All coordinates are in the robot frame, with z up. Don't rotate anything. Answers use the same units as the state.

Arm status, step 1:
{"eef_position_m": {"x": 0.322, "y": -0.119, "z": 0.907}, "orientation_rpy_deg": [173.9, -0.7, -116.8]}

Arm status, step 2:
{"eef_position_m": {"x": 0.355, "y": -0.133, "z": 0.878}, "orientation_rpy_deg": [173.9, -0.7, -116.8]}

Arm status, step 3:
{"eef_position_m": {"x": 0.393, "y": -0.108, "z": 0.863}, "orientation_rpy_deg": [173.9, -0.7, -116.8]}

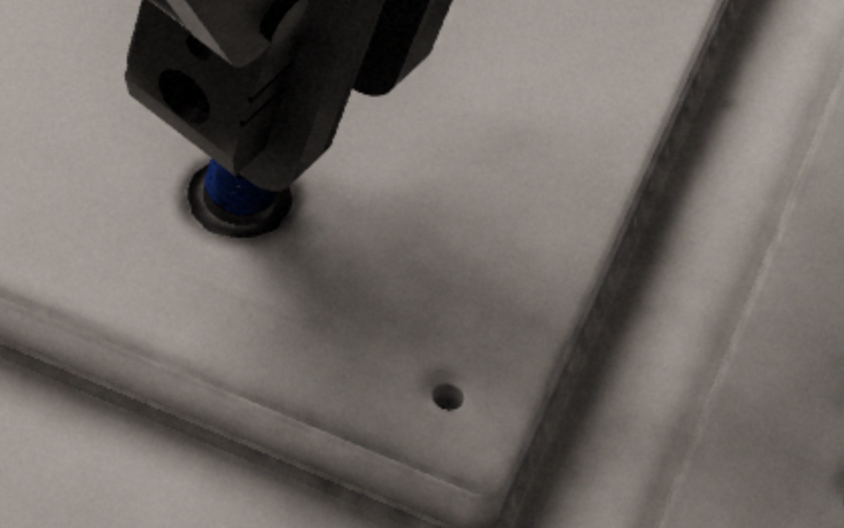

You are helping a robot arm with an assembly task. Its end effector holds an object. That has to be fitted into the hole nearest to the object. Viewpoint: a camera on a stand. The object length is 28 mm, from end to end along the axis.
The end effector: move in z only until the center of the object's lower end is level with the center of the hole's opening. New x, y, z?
{"x": 0.393, "y": -0.108, "z": 0.862}
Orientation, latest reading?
[173.9, -0.7, -116.8]
